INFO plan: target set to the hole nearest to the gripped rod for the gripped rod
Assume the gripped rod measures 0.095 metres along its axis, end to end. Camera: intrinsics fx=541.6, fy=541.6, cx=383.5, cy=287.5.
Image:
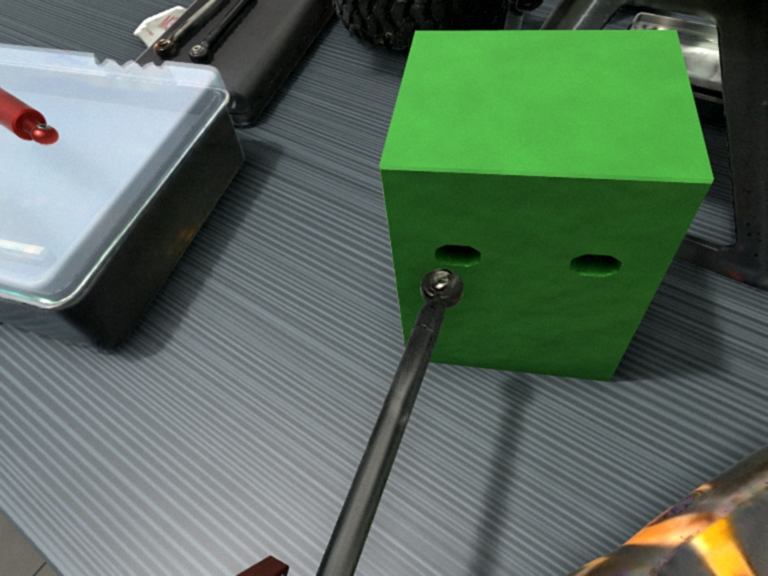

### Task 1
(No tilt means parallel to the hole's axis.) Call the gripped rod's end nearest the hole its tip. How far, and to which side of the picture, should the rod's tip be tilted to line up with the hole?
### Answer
10.0° to the left
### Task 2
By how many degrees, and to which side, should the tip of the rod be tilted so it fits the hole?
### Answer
10.0° to the left
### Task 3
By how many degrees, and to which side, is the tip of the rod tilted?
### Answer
10.0° to the right
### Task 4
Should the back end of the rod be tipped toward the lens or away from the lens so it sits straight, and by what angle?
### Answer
Away from the lens, 3.1°
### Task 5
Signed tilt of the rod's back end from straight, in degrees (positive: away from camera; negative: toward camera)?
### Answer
-3.1°
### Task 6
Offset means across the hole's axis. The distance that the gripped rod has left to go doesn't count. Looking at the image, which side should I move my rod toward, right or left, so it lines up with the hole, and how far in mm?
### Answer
Right, 1.8 mm
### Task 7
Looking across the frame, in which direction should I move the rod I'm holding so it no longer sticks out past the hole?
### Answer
To the right.
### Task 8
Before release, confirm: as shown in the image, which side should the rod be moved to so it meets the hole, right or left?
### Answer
Right
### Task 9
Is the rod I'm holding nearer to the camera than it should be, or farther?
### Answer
It's nearer than it should be.
